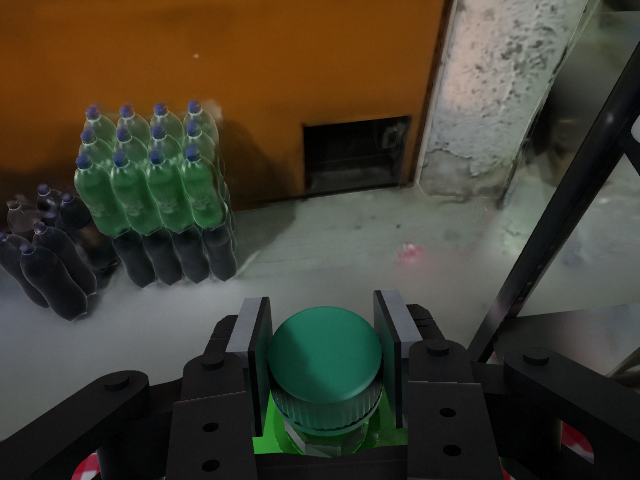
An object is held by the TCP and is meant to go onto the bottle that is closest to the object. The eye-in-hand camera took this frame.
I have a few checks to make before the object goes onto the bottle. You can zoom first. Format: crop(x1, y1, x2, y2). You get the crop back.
crop(240, 270, 450, 480)
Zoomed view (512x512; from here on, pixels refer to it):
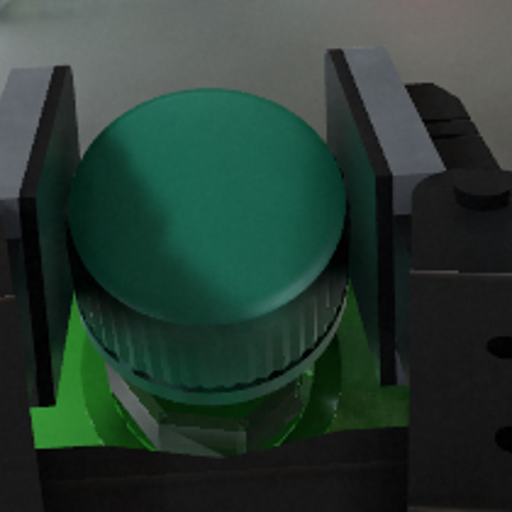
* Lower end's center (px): (211, 274)
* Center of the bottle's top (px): (212, 321)
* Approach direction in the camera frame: [0.01, 0.59, 0.81]
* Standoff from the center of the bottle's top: 5.3 mm
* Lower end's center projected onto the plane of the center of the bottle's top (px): (210, 291)
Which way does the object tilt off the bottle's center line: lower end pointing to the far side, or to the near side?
Near side
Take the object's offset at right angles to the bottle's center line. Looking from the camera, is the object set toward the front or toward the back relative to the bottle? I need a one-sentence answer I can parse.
It is set toward the back.
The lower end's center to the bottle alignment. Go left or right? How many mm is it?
Right, 0.2 mm
